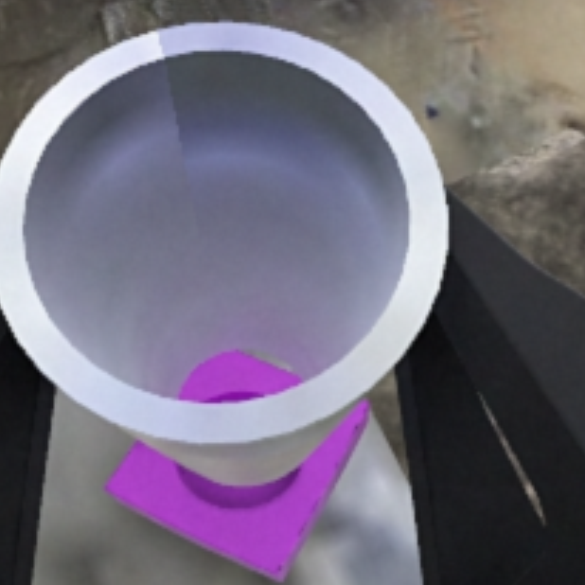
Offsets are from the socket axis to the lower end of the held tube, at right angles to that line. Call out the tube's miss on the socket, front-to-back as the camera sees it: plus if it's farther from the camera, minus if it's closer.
-8 mm

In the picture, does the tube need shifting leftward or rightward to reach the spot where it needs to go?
It needs shifting leftward.

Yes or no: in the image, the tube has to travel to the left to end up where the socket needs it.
Yes

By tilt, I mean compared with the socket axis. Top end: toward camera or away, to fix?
away

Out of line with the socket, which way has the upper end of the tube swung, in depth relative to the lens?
Toward the lens
